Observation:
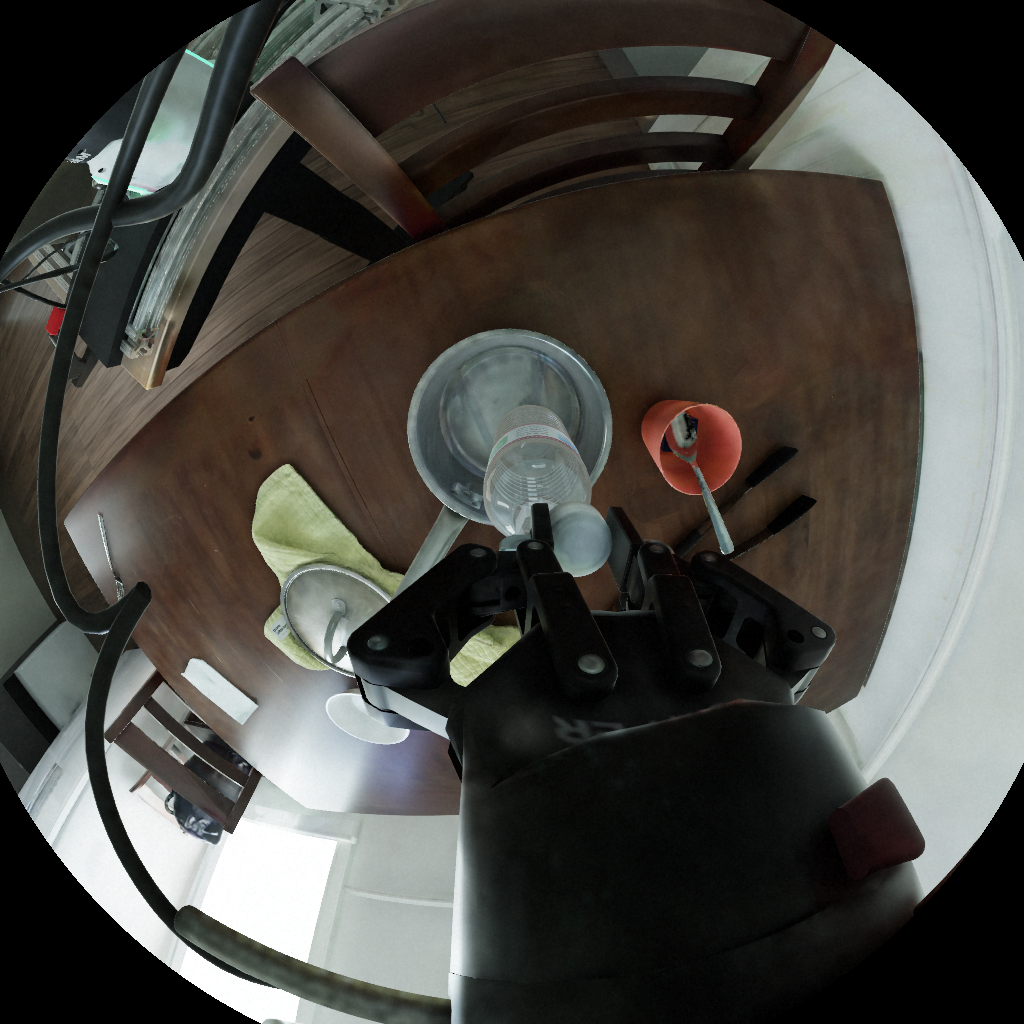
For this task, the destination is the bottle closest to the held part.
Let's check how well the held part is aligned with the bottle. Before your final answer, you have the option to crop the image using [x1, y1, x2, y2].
[480, 410, 690, 620]
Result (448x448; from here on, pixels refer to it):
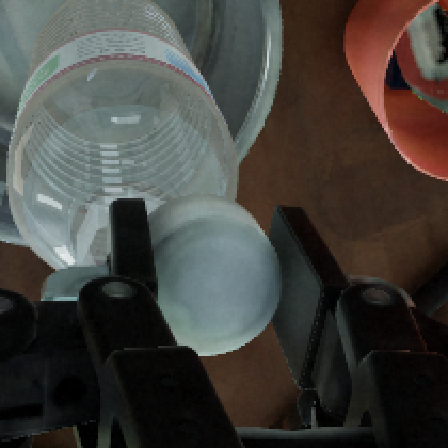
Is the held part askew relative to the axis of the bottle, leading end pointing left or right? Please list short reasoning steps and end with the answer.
Leading end at (197, 260)
10 mm back along its center line: (205, 277)
If it were straight, that would be at (203, 283)
The difference has a component of 2.6 px right
At about 4.96 px/mm, that's 2.6 / 4.96 = 0.5 mm
Its back end leans asin(0.5 / 10) = 3° that way, so its leading end points left
=> Left
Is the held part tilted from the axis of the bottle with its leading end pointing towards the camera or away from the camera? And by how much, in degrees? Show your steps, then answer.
If it were straight, the held part would be seen about 29° from end-on
It's seen about 22° from end-on
Its back end leans 29 - 22 = 7° towards the camera, so its leading end points away from the camera
=> Away, 7°
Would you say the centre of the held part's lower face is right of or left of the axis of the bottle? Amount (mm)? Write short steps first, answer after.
Leading end at (197, 260), bottle at (131, 261)
Gap along the axis ≈ 9.4 mm
Pushed straight on, it lands at (192, 241)
Its miss has a component of 63.8 px right
Scale that way ≈ 4.49 px/mm
Offset = 63.8 / 4.49 = 14.2 mm
=> Right, 14.2 mm
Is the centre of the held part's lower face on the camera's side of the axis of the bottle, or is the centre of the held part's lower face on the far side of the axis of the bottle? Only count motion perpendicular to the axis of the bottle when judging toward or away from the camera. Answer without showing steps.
Camera's side
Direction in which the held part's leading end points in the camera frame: [-0.01, -0.29, 0.96]
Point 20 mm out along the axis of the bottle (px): (136, 307)
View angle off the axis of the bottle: 28°
